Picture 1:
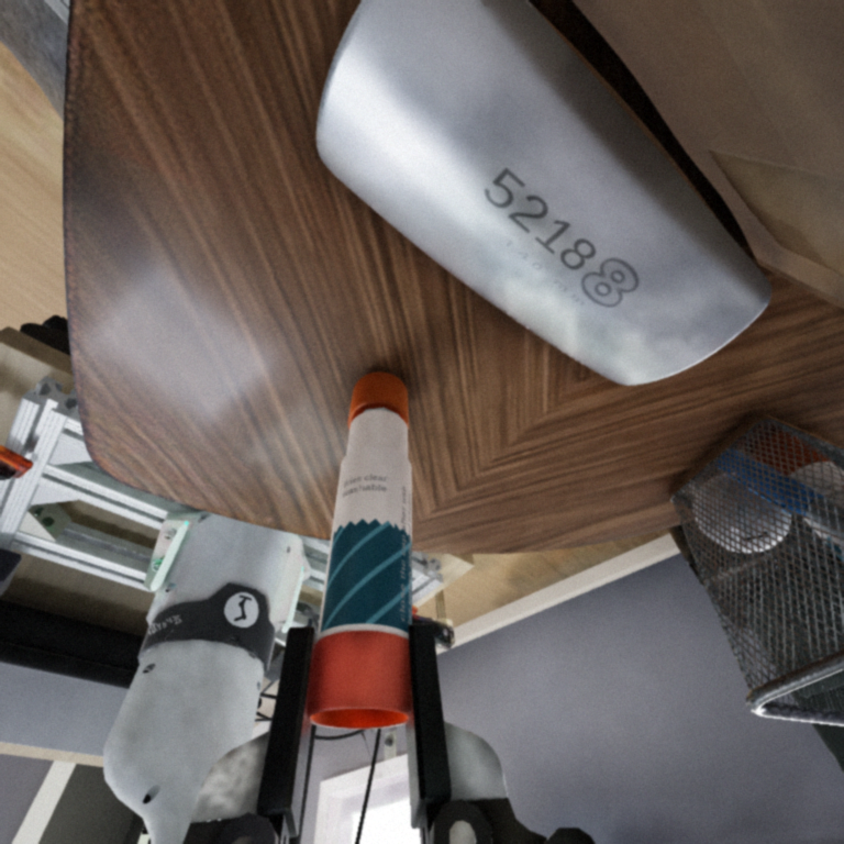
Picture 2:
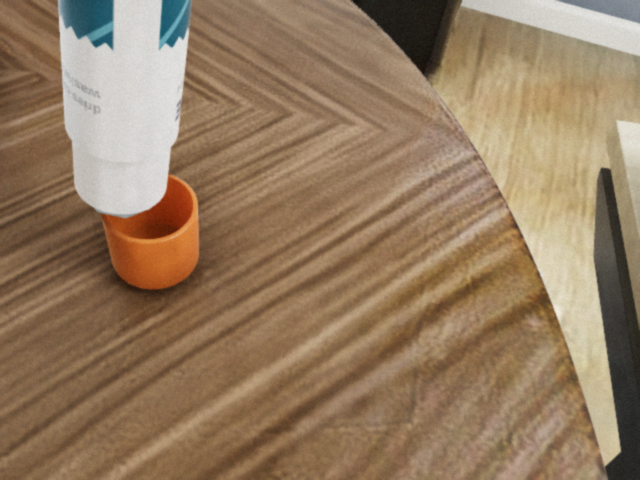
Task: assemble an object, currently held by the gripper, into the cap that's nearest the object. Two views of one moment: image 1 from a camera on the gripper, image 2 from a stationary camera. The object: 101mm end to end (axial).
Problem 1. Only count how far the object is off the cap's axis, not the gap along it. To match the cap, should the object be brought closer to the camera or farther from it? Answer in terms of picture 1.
Farther

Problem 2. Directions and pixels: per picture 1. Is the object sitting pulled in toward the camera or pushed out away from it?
Pulled in toward the camera, 7 mm.

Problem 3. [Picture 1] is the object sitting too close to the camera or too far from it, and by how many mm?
too close to the camera, 7 mm

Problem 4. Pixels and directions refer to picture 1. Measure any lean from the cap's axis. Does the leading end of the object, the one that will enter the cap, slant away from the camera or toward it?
toward

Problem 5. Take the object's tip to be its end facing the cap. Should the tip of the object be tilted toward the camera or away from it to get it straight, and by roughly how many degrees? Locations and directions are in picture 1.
Away from the camera, 8°

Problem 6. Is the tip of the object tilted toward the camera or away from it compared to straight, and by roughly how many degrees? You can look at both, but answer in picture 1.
Toward the camera, 8°
